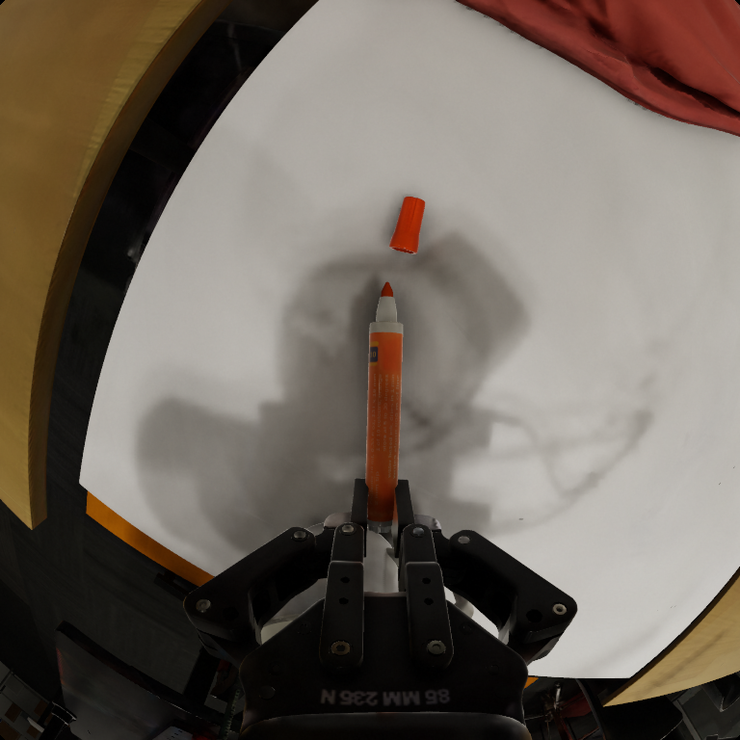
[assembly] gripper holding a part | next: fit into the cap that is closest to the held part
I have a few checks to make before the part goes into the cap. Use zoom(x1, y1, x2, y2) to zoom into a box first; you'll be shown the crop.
zoom(330, 230, 440, 340)
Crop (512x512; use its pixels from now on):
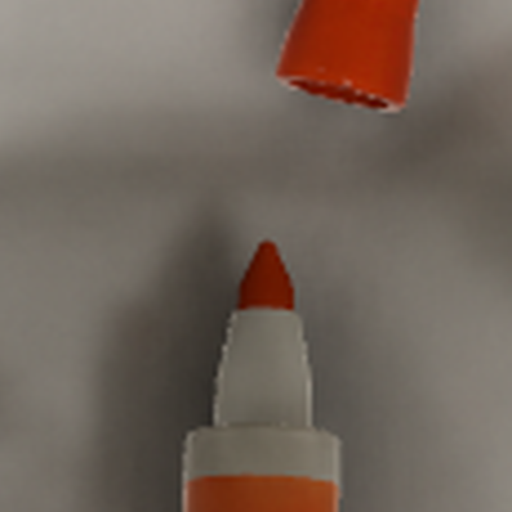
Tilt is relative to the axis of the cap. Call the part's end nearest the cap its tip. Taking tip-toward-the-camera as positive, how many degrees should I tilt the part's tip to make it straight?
15 degrees
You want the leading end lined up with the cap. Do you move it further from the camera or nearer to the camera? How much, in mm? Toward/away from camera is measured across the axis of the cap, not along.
Unclear from this view: probably between 3.0 mm nearer and 14.0 mm further. A closer look or another angle would help.
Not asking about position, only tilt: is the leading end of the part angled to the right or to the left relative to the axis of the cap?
left
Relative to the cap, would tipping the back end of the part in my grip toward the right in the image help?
No
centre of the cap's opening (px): (339, 93)
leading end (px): (267, 239)
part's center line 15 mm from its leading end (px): (264, 374)
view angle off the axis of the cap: 83°
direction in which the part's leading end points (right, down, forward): [0.03, -1.00, 0.04]
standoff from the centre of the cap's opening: 17.6 mm
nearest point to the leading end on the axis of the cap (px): (303, 248)
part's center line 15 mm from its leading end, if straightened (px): (235, 373)
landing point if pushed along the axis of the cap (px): (304, 82)
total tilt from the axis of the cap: 19°
